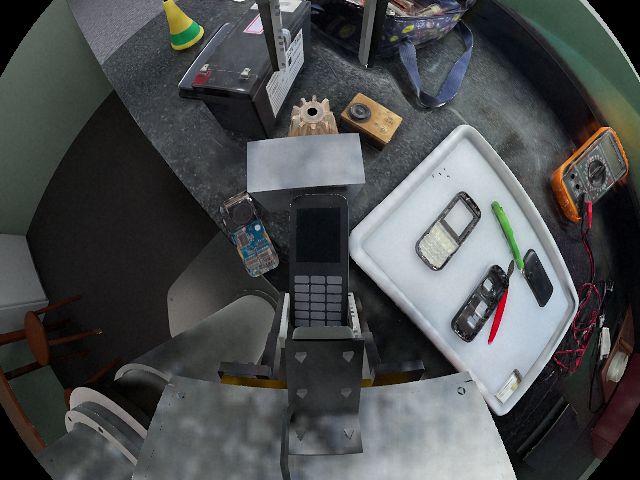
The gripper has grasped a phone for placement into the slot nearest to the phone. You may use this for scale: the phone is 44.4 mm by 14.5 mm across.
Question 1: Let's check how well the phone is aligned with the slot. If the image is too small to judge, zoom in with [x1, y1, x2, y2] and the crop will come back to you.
[200, 140, 420, 360]
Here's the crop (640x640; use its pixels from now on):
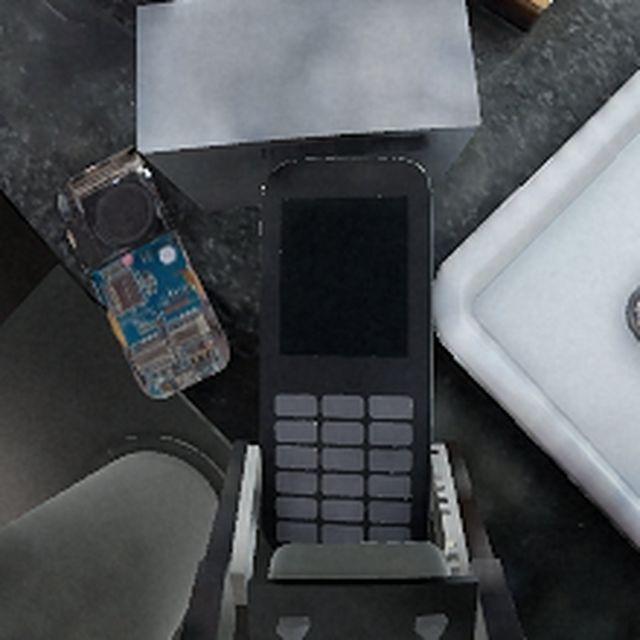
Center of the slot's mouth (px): [348, 147]
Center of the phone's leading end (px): [348, 162]
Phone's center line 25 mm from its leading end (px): [347, 257]
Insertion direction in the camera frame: [-0.08, -1.00, 0.05]
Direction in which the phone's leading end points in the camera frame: [0.01, -1.00, 0.05]
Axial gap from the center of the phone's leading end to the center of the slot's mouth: 0.5 cm
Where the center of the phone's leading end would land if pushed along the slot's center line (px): [346, 144]
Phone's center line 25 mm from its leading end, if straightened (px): [355, 257]
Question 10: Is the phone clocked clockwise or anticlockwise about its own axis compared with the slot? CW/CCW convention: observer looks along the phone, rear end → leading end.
Anticlockwise
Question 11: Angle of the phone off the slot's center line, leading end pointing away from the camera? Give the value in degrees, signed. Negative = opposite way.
0.1
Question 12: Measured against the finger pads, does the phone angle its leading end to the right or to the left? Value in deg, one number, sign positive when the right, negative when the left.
0.3
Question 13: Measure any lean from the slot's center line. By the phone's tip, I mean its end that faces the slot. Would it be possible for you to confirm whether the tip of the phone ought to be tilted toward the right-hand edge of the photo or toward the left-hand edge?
It ought to be tilted toward the left-hand edge.
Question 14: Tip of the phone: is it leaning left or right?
Right.
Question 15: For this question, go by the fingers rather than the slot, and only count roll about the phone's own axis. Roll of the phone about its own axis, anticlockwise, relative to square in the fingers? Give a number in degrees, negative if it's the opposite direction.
8.7
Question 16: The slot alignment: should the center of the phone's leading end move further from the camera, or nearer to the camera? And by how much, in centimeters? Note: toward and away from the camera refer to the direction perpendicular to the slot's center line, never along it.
Hard to tell from this view: somewhere between 0.8 cm nearer and 0.6 cm further. I'd look again from closer, or from another side.
